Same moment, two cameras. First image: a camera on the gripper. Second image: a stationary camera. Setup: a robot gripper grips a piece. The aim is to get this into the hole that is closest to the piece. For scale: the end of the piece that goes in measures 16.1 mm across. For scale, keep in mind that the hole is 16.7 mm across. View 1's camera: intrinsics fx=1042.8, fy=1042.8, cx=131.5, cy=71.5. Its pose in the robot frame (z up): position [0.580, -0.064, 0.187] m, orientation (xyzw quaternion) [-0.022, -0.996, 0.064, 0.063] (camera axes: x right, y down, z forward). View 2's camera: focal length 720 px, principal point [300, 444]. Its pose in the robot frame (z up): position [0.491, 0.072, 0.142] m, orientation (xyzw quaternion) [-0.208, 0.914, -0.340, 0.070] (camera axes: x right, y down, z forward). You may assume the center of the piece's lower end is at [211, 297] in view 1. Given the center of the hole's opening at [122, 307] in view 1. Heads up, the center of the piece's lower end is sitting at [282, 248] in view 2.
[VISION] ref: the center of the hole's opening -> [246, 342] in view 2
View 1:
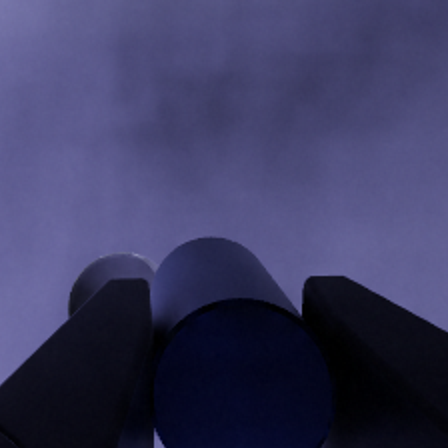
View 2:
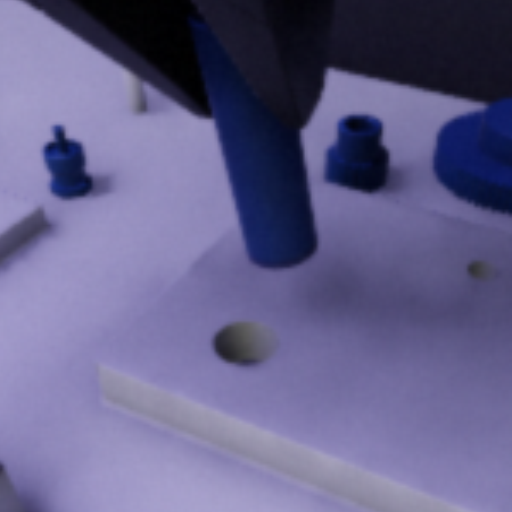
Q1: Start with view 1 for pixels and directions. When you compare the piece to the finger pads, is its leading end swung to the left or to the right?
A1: Right

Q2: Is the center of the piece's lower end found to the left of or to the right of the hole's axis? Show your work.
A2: Leading end at [211, 297], hole at [122, 307]
Gap along the axis ≈ 28.4 mm
Pushed straight in, it lands at [176, 282]
Its miss has a component of 53.6 px to the right
Scale that way ≈ 6.26 px/mm
Offset = 53.6 / 6.26 = 8.6 mm
Answer: Right

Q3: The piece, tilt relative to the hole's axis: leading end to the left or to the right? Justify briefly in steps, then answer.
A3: Leading end at [211, 297]
30 mm back along its center line: [227, 346]
If it were straight, that would be at [268, 321]
The difference has a component of 40.2 px to the left
At about 9.45 px/mm, that's 40.2 / 9.45 = 4.3 mm
Its tail end leans asin(4.3 / 30) = 8° that way, so its leading end points to the right
Answer: Right

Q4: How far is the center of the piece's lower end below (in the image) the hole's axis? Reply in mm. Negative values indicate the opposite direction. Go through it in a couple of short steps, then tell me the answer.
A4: Leading end at [211, 297], hole at [122, 307]
Gap along the axis ≈ 28.4 mm
Pushed straight in, it lands at [176, 282]
Its miss has a component of 24.1 px toward the top of the picture
Scale that way ≈ 6.45 px/mm
Offset = 24.1 / 6.45 = 3.7 mm
Answer: -3.7
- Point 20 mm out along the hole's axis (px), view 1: [138, 320]
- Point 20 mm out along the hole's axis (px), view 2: [242, 277]
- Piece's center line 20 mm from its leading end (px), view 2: [266, 166]
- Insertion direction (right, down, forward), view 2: [-0.01, 0.65, 0.76]
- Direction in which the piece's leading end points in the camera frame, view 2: [0.15, 0.64, 0.75]
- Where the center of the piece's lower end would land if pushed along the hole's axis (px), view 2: [283, 344]

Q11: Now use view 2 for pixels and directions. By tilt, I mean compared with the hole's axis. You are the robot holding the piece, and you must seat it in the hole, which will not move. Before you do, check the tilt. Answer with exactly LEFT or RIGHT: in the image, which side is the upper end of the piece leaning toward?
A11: LEFT

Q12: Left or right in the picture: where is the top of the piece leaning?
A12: Left

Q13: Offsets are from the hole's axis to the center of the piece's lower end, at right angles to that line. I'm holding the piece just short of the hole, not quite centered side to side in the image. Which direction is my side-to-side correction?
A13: Leftward.

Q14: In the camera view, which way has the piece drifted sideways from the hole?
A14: To the right

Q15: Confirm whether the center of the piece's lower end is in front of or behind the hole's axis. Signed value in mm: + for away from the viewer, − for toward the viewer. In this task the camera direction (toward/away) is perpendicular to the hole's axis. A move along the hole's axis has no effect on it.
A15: -1.2

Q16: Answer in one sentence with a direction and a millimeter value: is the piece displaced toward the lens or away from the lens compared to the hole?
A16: It is displaced 1.2 mm toward the lens.
